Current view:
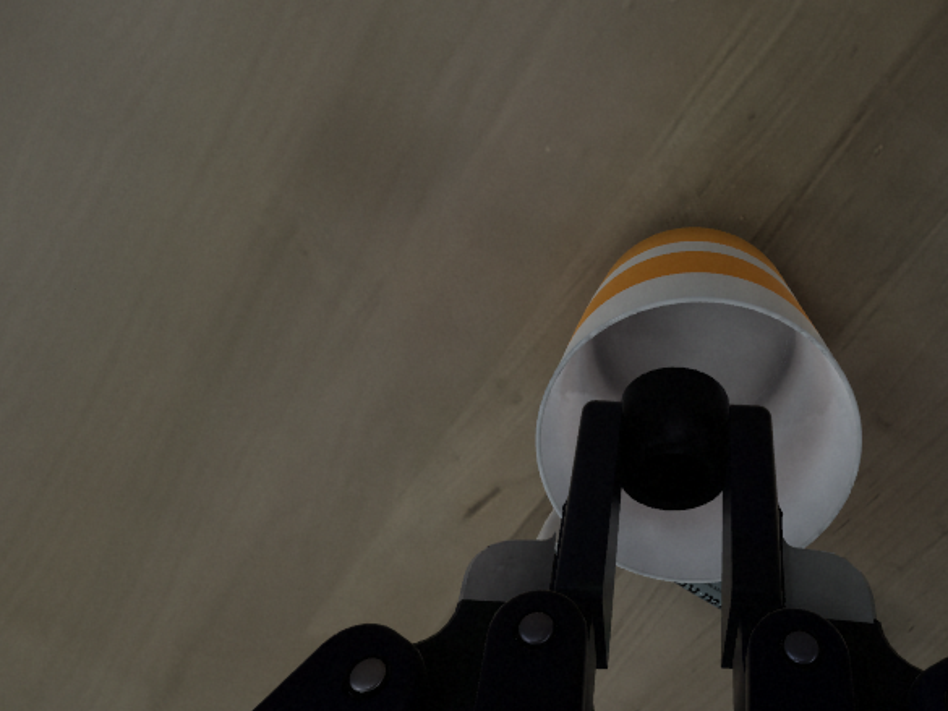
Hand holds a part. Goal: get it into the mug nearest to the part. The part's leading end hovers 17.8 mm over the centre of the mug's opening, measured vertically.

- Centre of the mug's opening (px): (697, 451)
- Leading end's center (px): (674, 406)
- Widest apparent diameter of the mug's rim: 315 px
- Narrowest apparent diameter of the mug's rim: 275 px
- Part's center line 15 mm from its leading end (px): (672, 468)
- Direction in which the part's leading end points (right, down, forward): [0.04, -0.67, 0.74]
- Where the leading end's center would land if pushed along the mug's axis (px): (674, 369)
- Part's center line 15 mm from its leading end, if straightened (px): (674, 445)

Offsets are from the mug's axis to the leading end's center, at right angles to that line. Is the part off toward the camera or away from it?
toward

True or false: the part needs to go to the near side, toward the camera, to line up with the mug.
False

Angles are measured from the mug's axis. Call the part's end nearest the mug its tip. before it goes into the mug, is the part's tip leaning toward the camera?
yes

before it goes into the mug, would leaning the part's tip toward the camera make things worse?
yes

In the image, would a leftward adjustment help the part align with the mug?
No

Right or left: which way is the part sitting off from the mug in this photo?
left

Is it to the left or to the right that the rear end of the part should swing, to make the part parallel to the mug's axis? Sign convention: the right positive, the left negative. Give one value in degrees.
2
